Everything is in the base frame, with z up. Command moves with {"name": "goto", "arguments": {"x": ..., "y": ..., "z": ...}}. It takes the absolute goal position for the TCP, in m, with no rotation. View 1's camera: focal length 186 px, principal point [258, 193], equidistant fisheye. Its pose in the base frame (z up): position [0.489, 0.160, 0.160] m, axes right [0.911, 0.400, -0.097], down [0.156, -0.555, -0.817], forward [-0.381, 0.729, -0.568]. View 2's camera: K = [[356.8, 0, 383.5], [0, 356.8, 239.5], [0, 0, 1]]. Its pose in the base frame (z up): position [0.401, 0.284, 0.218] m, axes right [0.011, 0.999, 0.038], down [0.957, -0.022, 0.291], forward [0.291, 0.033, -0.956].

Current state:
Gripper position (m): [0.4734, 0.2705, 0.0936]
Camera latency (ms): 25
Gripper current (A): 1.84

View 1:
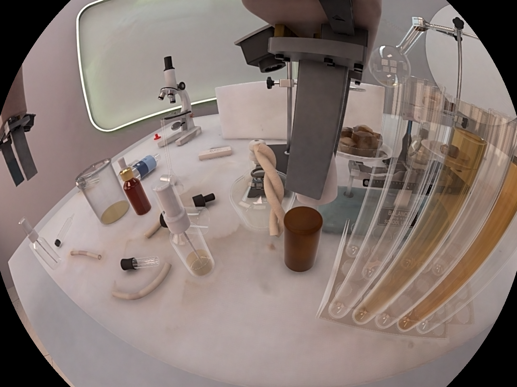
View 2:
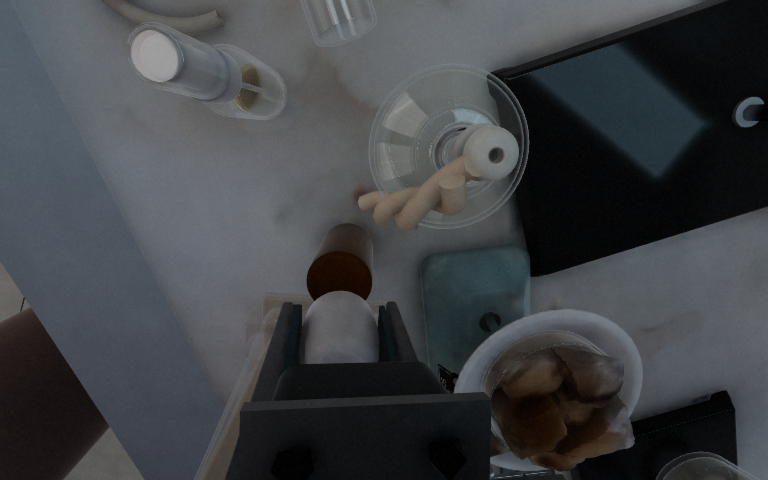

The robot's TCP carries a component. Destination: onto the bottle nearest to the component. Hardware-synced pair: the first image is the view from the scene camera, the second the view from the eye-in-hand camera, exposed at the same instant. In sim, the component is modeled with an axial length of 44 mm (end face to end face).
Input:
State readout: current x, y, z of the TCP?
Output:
[0.4734, 0.2705, 0.0936]
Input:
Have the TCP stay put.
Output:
{"name": "goto", "arguments": {"x": 0.4734, "y": 0.2705, "z": 0.0936}}
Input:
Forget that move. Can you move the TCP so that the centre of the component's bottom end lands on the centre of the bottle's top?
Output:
{"name": "goto", "arguments": {"x": 0.4651, "y": 0.2689, "z": 0.0715}}
